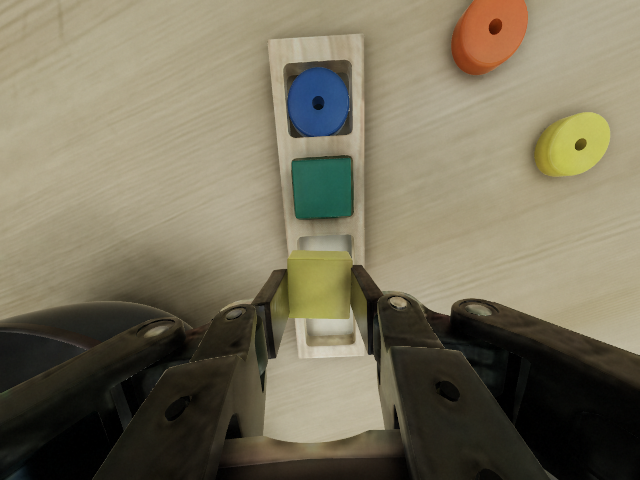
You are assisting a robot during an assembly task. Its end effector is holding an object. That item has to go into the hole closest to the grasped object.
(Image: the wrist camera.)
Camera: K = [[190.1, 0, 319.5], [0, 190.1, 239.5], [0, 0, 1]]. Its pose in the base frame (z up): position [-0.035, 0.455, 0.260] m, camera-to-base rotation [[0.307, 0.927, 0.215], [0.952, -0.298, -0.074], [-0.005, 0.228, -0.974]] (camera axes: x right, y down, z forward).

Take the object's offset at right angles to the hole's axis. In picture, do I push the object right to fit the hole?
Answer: Yes
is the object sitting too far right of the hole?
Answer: no
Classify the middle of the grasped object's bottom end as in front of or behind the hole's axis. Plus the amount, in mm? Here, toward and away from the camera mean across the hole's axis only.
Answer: 0.3 mm in front
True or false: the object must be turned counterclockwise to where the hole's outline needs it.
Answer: True
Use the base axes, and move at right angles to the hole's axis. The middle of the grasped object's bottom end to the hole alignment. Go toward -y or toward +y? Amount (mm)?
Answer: 4.7 mm +y
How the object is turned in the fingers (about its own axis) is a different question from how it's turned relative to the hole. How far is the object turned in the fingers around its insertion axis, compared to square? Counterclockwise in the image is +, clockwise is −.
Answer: -5°
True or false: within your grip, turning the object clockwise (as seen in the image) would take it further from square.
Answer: True
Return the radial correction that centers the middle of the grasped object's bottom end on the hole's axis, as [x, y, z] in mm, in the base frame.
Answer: [1.7, 4.7, 0.0]
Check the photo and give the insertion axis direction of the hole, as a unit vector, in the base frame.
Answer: [0.00, 0.00, -1.00]
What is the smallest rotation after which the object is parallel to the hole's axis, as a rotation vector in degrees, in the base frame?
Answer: [1, 2, 0]
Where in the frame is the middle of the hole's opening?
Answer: (326, 262)
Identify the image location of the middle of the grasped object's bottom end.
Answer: (319, 277)
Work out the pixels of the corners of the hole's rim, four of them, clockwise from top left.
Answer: (296, 236), (354, 233), (355, 285), (300, 288)
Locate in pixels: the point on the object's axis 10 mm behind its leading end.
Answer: (319, 284)
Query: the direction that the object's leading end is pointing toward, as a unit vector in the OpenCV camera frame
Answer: [0.00, -0.19, 0.98]
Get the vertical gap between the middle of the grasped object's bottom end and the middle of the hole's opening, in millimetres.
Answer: 25.9
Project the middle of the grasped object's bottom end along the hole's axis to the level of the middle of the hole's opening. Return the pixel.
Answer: (319, 261)
